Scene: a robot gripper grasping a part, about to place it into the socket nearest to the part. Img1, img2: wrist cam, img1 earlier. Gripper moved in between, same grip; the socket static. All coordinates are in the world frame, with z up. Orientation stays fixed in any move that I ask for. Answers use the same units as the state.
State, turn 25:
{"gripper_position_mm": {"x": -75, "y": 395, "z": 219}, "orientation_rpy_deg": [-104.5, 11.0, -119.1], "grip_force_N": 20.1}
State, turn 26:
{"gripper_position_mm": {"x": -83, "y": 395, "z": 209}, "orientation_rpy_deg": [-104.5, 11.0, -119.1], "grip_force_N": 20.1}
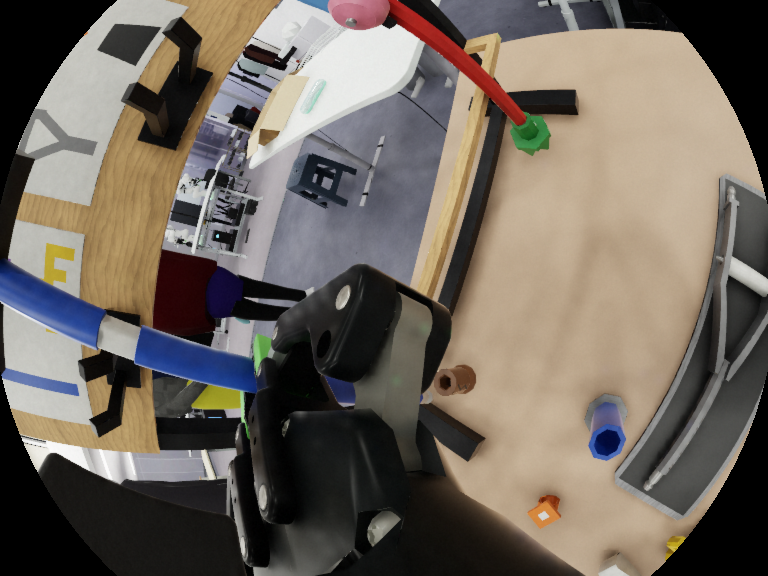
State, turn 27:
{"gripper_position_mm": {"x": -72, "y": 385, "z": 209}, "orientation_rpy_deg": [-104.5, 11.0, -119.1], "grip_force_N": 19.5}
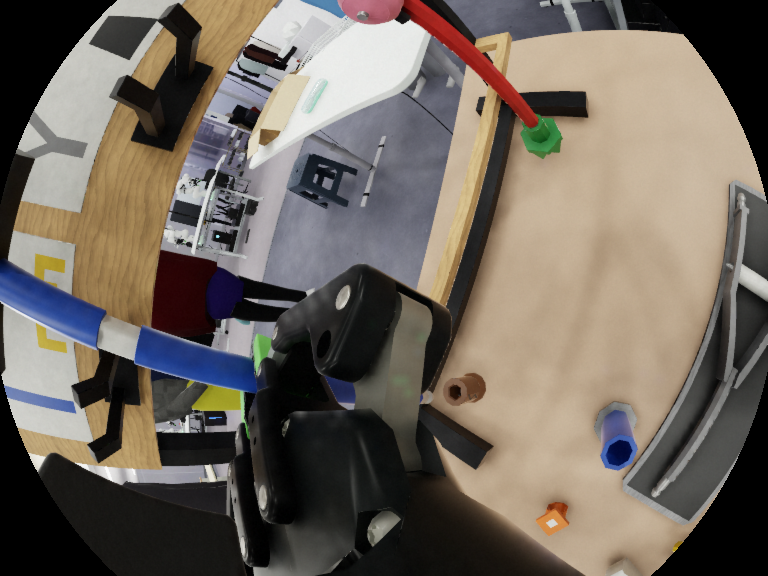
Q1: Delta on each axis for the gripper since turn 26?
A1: {"x": 11, "y": -10, "z": 0}

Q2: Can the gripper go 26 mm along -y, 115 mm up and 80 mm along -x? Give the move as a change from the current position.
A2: {"x": -80, "y": -26, "z": 115}
